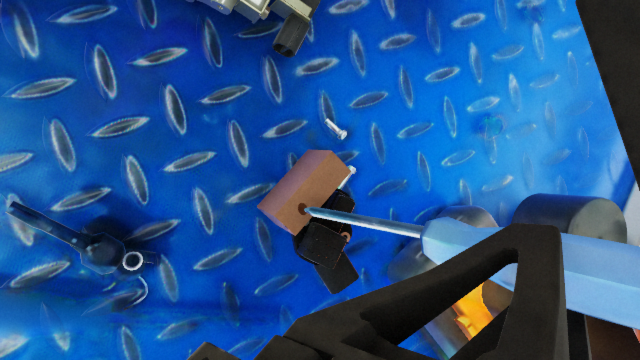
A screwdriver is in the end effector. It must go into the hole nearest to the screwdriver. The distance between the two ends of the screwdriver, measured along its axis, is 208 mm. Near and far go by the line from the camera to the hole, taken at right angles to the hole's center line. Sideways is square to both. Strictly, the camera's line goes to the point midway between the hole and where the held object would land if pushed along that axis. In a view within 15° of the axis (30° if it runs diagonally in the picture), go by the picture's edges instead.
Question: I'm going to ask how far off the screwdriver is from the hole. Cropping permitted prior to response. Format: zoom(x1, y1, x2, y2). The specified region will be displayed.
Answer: zoom(260, 160, 360, 260)
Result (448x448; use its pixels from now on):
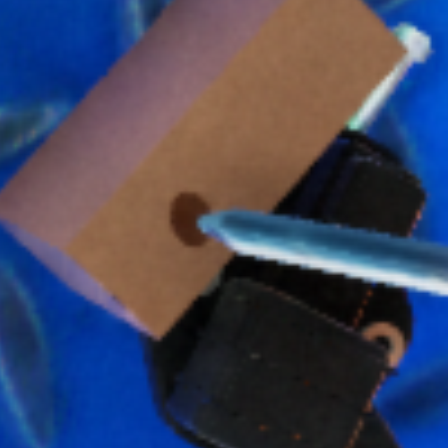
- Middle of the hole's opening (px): (191, 219)
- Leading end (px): (204, 223)
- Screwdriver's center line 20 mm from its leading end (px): (295, 245)
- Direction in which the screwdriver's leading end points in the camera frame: [-0.55, -0.07, 0.83]
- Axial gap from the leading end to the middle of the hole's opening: 5.0 mm
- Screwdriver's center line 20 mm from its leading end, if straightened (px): (263, 246)
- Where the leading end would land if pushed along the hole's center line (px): (191, 218)
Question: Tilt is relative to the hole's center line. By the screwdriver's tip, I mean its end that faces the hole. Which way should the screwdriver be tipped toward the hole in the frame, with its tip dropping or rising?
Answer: rising
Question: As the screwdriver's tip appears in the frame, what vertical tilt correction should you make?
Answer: Tip tilted up
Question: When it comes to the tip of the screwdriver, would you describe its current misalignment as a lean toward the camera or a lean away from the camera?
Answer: Toward
